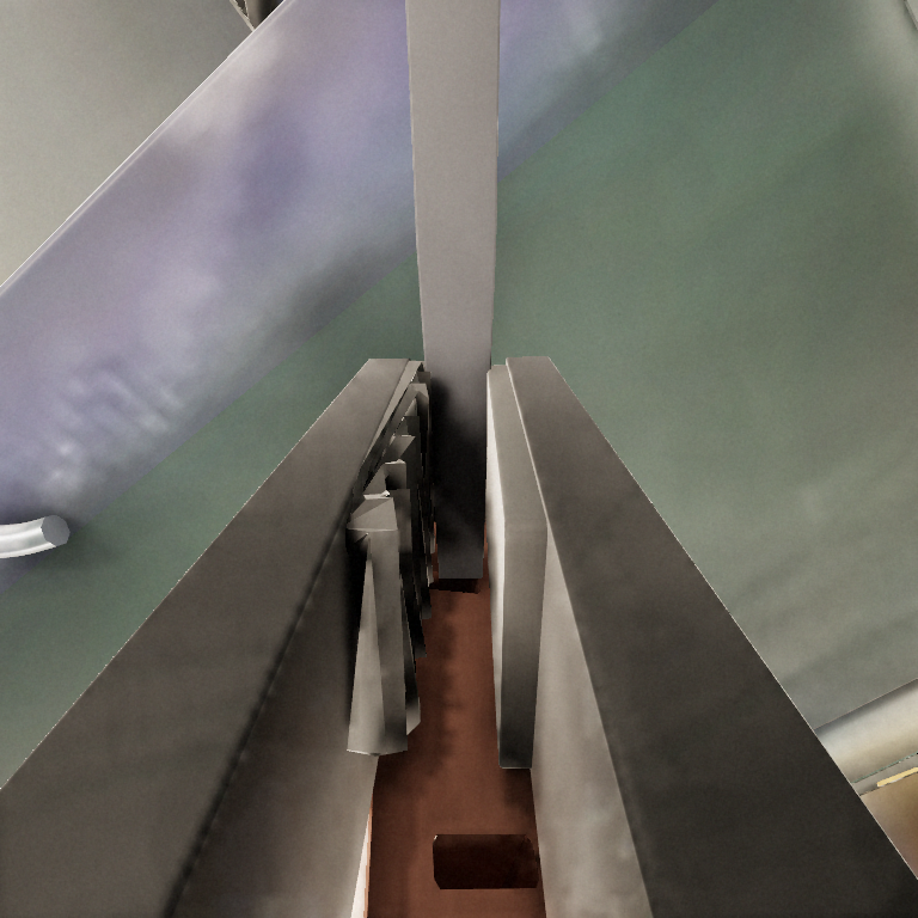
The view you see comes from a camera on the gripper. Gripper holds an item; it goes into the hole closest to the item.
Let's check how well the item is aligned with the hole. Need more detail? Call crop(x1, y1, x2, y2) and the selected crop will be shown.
crop(370, 450, 580, 660)
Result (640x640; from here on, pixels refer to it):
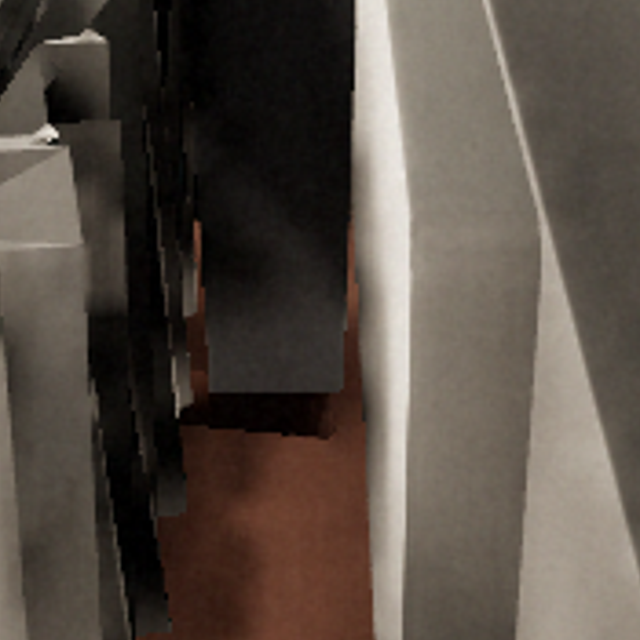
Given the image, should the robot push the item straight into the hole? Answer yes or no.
No. Tilt the item's back end 14° to the right and 12° nearer to the camera, pivoting on its leading end. Twist it 8° anticlockwise, as seen from its back end. Shift the item 1.5 mm to the left. Then guide it straight in.
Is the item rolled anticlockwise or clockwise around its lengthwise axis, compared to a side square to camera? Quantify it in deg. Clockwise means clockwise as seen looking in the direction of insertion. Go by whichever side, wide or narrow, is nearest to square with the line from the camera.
0°
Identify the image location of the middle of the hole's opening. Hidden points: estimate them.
(241, 402)
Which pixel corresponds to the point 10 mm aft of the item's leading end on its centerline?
(274, 204)
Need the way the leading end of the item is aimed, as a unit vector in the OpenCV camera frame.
[0.01, 0.98, 0.20]
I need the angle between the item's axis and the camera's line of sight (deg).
65
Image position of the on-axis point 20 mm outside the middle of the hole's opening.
(327, 74)
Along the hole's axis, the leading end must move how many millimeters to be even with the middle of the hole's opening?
1.3 mm
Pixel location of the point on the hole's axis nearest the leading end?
(246, 383)
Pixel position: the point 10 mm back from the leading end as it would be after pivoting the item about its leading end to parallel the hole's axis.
(318, 227)
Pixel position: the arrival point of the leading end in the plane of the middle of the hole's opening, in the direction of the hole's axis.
(271, 403)
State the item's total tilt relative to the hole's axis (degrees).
18
